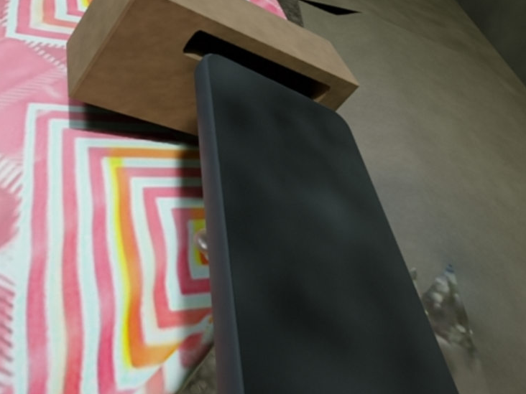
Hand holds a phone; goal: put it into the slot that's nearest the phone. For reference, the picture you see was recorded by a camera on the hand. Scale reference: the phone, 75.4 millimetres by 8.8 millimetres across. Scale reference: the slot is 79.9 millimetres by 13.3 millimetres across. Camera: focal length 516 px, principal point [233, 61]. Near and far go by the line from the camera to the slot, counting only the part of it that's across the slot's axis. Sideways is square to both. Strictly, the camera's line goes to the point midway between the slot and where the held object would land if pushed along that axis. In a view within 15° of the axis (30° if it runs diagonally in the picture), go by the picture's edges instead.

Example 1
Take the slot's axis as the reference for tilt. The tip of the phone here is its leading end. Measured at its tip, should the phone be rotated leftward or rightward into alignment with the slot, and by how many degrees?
Leftward, 7°

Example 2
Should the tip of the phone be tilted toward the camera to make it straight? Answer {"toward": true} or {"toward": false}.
{"toward": true}

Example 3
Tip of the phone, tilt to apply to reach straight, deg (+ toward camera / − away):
7°

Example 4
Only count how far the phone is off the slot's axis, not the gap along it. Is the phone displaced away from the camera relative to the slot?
No

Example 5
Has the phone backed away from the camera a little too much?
No

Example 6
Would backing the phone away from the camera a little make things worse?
No

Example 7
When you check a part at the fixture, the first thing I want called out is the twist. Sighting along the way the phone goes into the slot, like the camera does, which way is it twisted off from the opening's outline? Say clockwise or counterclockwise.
counterclockwise
